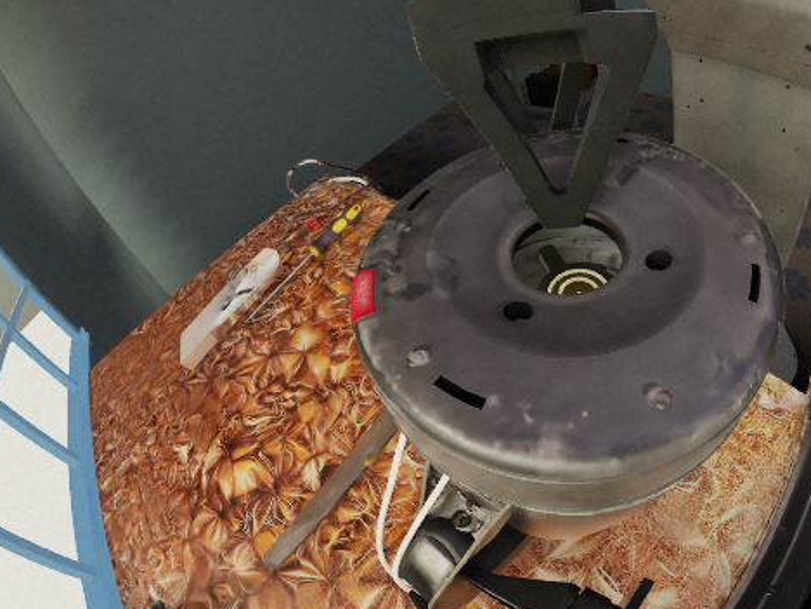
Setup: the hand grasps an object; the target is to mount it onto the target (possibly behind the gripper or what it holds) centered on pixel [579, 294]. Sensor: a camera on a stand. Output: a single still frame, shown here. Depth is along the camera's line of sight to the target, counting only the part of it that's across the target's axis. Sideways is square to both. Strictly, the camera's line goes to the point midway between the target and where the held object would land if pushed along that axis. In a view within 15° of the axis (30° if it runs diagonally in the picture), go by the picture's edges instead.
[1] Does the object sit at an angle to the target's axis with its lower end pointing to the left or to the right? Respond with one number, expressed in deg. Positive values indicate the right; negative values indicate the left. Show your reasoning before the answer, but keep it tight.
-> Lower end at (568,293)
30 mm back along its center line: (565,229)
If it were straight, that would be at (565,230)
The difference has a component of 0.5 px to the left
At about 3.03 px/mm, that's 0.5 / 3.03 = 0.2 mm
Its upper end leans asin(0.2 / 30) = 0° that way
So: 0

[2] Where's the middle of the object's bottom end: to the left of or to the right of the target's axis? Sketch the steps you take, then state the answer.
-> Lower end at (568,293), target at (579,294)
Gap along the axis ≈ 3.3 mm
Pushed straight on, it lands at (568,299)
Its miss has a component of 10.6 px to the left
Scale that way ≈ 2.55 px/mm
Offset = 10.6 / 2.55 = 4.2 mm
So: Left

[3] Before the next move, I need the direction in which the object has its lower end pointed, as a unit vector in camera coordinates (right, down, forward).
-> [0.41, 0.70, 0.58]
